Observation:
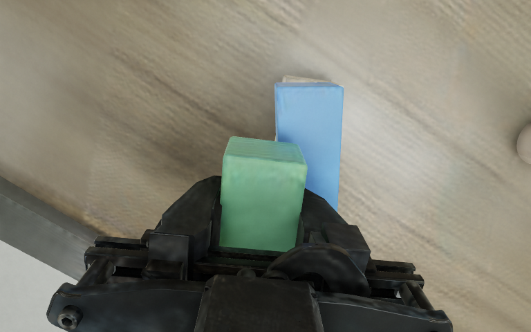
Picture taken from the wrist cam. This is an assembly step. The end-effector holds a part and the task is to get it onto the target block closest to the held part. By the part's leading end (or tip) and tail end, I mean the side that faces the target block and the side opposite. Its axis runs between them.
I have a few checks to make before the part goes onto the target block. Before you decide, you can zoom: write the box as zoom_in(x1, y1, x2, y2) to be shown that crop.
zoom_in(70, 2, 400, 332)
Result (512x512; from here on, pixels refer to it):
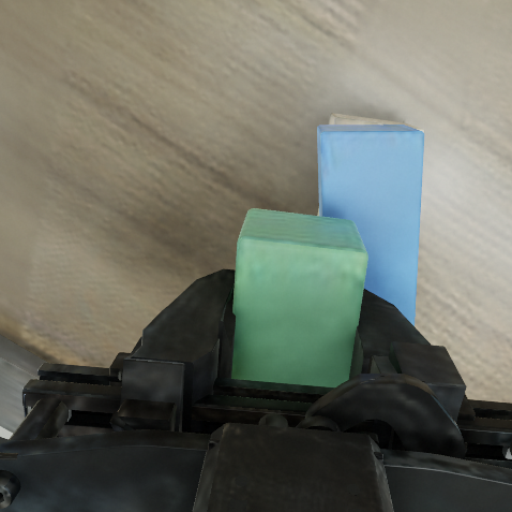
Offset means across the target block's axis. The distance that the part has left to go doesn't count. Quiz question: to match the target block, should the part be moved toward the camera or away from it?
Toward it
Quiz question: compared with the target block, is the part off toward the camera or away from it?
Away from it
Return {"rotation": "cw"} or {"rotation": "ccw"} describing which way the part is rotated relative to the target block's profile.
{"rotation": "cw"}
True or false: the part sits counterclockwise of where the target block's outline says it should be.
False.
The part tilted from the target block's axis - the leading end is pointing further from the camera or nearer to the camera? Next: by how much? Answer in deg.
1 deg nearer
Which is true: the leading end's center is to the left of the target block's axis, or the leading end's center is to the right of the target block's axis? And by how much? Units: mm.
26.2 mm left
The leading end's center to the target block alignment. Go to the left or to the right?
Right
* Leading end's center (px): x=291, y=311
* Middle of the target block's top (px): x=372, y=235
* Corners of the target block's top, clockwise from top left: x=319, y=131, x=425, y=128, x=419, y=329, x=324, y=332
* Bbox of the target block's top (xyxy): [319, 128, 425, 332]
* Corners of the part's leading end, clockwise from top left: x=247, y=206, x=356, y=217, x=330, y=405, x=233, y=396
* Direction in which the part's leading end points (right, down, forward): [-0.02, -0.30, 0.95]
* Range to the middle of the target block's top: 16.0 cm
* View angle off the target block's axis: 16 deg
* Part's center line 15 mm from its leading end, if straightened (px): x=290, y=333
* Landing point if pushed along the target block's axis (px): x=291, y=304
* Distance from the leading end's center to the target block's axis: 30.8 mm
